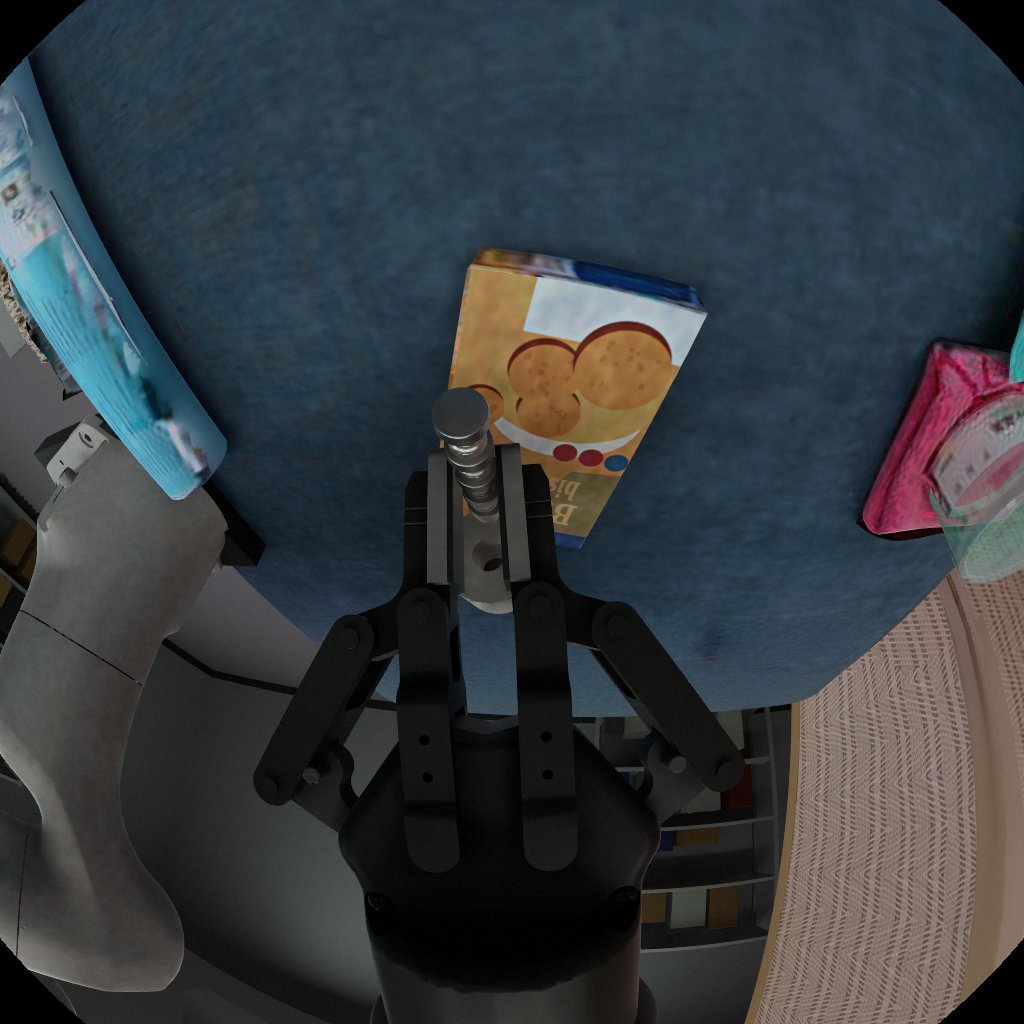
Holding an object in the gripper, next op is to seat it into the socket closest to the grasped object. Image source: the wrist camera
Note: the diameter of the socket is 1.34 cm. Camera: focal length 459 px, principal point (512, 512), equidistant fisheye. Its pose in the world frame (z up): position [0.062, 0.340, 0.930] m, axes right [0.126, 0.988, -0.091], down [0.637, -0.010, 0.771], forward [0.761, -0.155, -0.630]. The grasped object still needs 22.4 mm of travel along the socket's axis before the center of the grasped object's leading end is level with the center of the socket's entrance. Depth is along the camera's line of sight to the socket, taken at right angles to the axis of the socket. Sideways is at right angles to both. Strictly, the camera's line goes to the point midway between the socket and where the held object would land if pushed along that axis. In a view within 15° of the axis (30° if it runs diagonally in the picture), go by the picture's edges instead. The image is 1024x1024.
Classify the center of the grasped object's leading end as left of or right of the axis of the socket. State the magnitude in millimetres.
6.9 mm right
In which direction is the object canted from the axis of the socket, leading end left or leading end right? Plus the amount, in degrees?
1° left
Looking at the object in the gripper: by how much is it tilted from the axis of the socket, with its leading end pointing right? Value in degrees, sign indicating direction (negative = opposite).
-1
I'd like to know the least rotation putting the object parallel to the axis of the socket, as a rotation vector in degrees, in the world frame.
[1, -3, 2]
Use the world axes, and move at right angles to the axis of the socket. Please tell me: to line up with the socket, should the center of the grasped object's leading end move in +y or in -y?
-y
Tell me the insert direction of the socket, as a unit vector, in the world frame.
[0.92, -0.09, -0.37]
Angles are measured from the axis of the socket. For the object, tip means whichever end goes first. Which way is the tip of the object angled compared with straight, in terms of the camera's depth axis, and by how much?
Away from the camera, 4°
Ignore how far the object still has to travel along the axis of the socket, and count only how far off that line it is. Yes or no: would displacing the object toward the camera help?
Yes
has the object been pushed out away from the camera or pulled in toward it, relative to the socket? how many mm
pushed out away from the camera, 9.1 mm
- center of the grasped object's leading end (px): (488, 512)
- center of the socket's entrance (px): (488, 555)
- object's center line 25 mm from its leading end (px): (482, 492)
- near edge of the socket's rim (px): (494, 569)
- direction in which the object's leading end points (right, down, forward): [0.02, 0.25, 0.97]
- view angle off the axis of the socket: 14°
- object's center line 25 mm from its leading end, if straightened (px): (479, 489)
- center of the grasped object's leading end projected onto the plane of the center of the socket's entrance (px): (494, 528)
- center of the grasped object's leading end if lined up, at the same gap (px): (480, 542)
